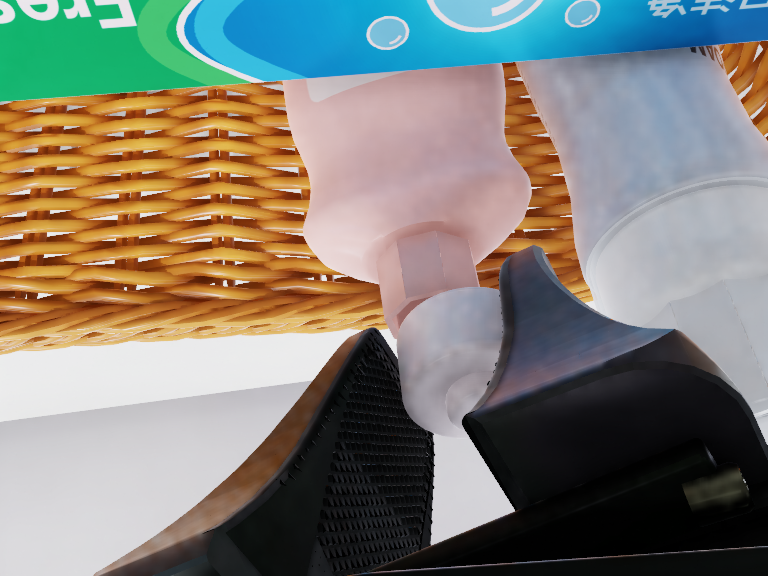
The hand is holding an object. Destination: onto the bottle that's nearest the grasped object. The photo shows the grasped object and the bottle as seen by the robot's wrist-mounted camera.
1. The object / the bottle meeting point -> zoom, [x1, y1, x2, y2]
[400, 230, 650, 480]
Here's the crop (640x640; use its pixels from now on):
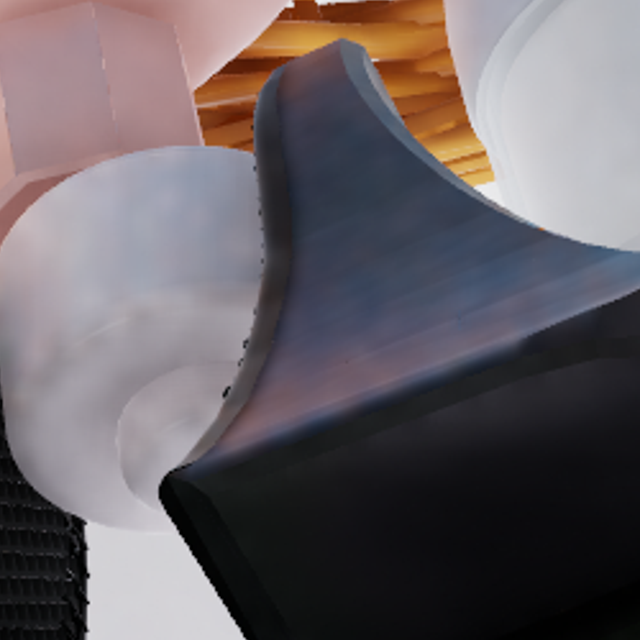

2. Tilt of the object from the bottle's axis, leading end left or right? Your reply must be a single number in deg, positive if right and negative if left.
0.7

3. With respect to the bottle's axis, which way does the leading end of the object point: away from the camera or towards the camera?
away

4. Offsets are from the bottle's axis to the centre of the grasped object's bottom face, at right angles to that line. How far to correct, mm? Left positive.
5 mm

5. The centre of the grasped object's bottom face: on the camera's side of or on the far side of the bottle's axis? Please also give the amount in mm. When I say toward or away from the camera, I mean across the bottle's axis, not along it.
camera's side, 6 mm

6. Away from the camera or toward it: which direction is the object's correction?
Away from the camera.

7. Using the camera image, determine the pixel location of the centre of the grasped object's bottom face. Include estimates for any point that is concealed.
[167, 266]

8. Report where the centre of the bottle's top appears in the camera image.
[91, 225]

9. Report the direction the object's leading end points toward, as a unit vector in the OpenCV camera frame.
[-0.07, -0.69, 0.72]

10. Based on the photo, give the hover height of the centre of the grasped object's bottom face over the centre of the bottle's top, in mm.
8 mm

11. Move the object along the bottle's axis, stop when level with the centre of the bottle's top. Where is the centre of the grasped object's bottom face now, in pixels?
[147, 169]
